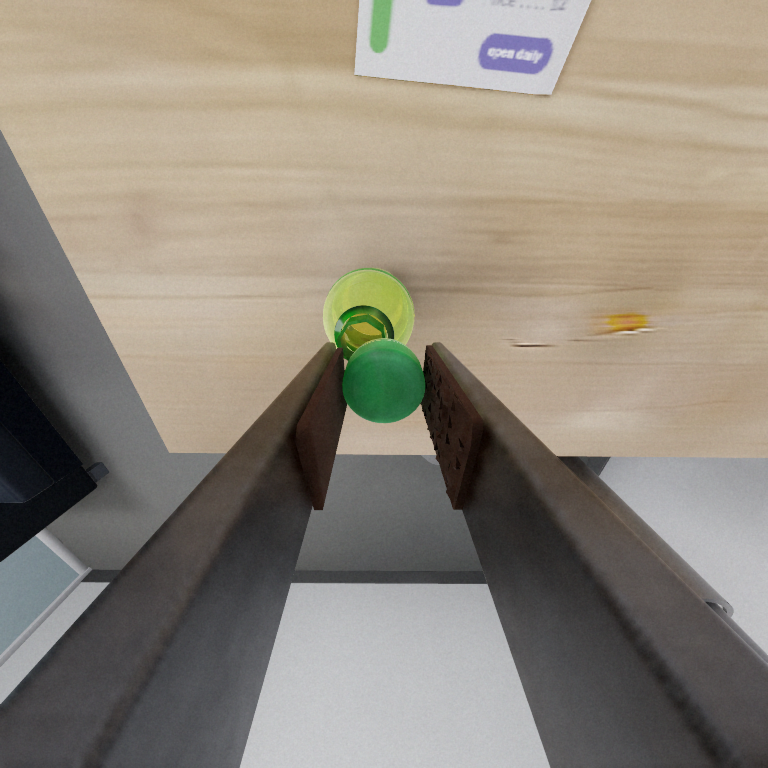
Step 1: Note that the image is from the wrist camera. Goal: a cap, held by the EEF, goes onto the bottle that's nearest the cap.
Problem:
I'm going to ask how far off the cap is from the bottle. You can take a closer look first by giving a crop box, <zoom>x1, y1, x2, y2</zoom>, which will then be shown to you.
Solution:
<zoom>310, 270, 480, 440</zoom>
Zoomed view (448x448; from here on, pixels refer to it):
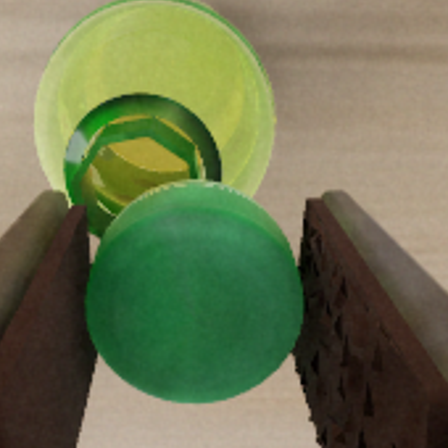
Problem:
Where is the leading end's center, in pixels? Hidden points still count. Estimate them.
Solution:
[194, 272]
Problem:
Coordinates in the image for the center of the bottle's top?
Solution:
[138, 195]
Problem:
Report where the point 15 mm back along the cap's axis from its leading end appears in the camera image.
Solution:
[194, 318]
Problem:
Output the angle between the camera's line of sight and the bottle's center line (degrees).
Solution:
18°
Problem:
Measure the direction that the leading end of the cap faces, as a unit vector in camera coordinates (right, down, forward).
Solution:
[-0.01, -0.44, 0.90]
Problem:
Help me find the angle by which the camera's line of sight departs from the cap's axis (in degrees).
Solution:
23°
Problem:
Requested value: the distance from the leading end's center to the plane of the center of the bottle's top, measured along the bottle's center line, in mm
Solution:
23.6 mm
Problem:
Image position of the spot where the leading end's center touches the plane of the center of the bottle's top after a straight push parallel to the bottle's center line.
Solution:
[193, 220]
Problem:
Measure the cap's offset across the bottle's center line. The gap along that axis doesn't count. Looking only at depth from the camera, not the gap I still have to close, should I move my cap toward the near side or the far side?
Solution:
Toward the near side.
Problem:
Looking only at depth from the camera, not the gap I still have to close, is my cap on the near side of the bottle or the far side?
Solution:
It's on the far side.
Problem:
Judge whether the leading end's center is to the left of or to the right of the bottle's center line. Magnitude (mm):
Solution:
Right, 10.9 mm
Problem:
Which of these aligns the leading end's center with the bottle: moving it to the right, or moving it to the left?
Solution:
Left
